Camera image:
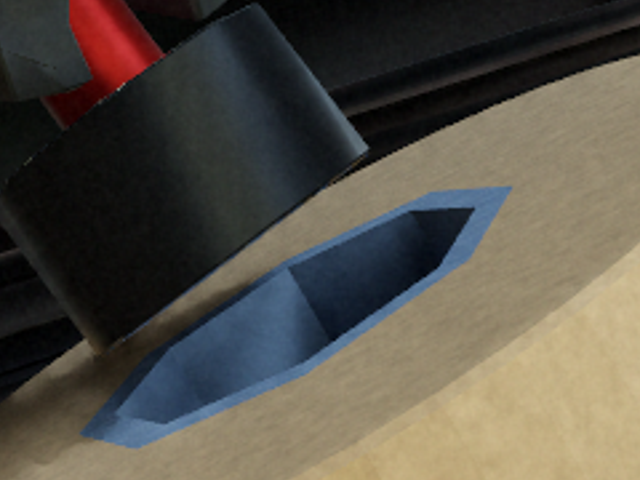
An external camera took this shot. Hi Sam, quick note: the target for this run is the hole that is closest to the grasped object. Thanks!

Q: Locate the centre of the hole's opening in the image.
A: (294, 310)
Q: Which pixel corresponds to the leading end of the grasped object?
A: (235, 255)
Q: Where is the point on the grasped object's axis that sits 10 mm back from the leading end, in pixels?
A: (156, 149)
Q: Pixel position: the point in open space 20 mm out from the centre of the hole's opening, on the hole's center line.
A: (155, 73)
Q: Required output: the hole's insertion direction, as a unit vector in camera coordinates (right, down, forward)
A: [0.50, 0.86, 0.04]
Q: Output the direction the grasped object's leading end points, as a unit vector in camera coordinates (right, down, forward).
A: [0.60, 0.79, -0.14]
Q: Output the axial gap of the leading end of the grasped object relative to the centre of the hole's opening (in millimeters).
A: 4.3
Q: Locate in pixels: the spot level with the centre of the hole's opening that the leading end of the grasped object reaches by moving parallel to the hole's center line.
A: (264, 304)
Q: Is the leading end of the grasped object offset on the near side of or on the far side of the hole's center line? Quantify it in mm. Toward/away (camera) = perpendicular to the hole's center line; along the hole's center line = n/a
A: 7.4 mm to the far side
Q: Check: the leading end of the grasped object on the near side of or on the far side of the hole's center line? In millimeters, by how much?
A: 7.4 mm to the far side
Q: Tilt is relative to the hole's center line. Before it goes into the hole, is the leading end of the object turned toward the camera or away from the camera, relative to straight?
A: toward
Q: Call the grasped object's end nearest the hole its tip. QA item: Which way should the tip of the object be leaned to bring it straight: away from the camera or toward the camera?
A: The tip should be leaned 11° away from the camera.
